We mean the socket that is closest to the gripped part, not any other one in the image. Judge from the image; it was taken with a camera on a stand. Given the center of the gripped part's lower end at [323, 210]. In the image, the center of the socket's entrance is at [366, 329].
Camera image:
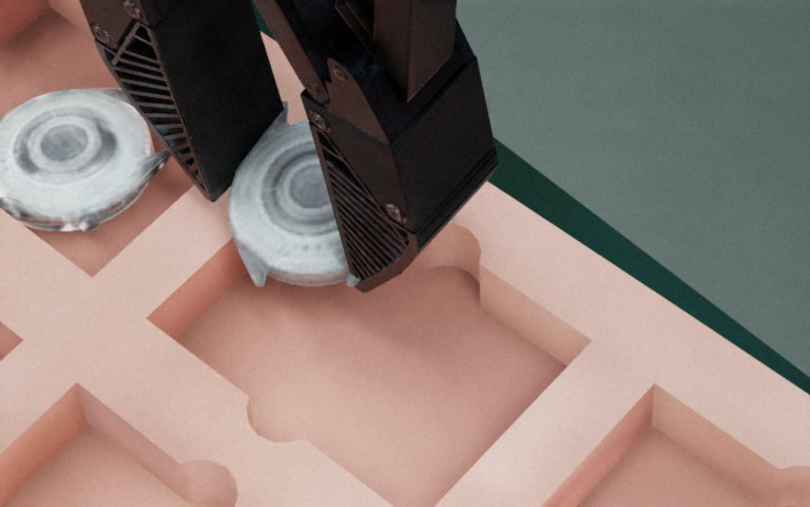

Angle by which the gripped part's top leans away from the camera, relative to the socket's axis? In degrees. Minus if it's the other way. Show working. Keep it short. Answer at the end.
If it were straight, the gripped part would be seen about 40° from end-on
It's seen about 33° from end-on
Its top leans 40 - 33 = 7° toward the camera, so its lower end points away from the camera
Final answer: -7

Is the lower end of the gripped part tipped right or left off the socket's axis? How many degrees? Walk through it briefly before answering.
Lower end at [323, 210]
10 mm back along its center line: [315, 187]
If it were straight, that would be at [320, 181]
The difference has a component of 5.6 px left
At about 4.44 px/mm, that's 5.6 / 4.44 = 1.3 mm
Its top leans asin(1.3 / 10) = 7° that way, so its lower end points right
Final answer: 7° right

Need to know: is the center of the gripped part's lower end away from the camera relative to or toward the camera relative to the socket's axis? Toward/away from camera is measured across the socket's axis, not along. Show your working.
Lower end at [323, 210], socket at [366, 329]
Gap along the axis ≈ 8.0 mm
Pushed straight in, it lands at [326, 232]
Its miss has a component of 101.1 px away from the camera
Scale that way ≈ 3.45 px/mm
Offset = 101.1 / 3.45 = 29.3 mm
Final answer: Away

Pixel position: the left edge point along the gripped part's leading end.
[235, 225]

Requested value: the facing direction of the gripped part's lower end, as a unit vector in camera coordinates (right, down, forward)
[0.16, 0.50, 0.85]

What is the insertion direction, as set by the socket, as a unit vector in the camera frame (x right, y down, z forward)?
[0.05, 0.62, 0.78]
